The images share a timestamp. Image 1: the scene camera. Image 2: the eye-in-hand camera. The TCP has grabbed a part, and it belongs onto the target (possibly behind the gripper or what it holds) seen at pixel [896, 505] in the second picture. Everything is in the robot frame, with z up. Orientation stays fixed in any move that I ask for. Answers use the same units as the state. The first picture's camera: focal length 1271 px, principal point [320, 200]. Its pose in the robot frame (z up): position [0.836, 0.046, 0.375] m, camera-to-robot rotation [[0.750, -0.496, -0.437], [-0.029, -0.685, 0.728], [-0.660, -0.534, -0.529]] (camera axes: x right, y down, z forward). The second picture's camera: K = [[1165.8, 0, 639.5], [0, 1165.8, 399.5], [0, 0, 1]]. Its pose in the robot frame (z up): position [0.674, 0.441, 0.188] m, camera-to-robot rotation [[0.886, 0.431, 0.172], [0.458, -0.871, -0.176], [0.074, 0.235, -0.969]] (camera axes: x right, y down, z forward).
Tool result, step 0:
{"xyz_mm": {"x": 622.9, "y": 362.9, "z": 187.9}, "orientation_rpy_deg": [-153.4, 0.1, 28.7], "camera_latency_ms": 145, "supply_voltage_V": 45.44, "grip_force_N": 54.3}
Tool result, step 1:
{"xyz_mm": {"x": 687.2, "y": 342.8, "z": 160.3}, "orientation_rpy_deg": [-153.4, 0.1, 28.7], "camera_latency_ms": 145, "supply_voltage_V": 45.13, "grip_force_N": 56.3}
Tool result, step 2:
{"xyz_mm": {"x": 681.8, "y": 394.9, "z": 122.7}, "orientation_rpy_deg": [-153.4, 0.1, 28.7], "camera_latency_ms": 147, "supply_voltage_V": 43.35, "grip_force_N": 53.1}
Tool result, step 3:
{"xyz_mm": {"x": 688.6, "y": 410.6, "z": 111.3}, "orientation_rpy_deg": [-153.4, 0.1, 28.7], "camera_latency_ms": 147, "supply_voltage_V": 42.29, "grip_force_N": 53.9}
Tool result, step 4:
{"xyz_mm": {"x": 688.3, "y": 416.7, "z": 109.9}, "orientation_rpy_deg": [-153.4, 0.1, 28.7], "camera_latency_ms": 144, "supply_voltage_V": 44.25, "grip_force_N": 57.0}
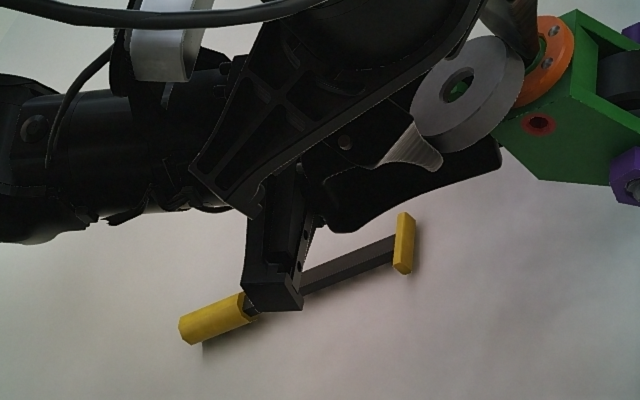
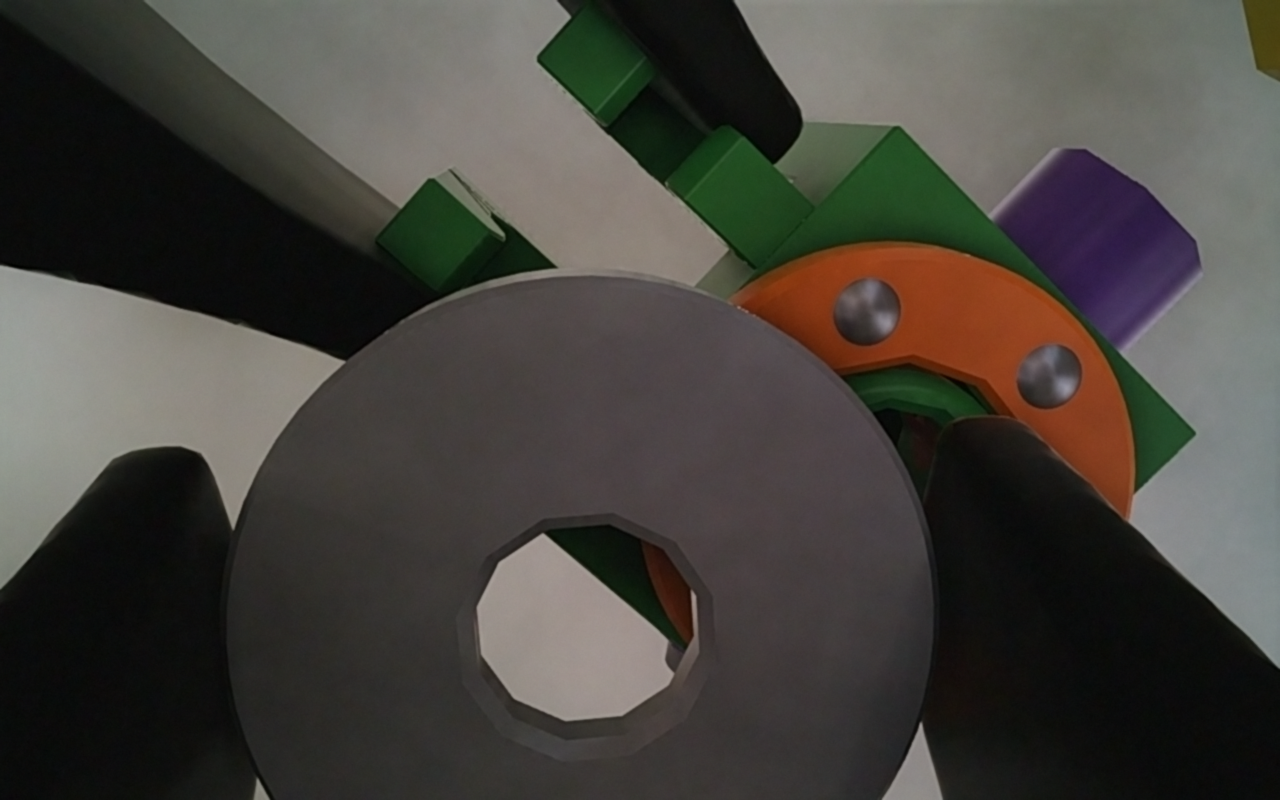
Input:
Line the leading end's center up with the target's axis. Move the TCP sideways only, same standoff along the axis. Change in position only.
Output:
{"x": 19.8, "y": 15.1, "z": 0.0}
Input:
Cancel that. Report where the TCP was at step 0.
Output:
{"x": 622.9, "y": 362.9, "z": 187.9}
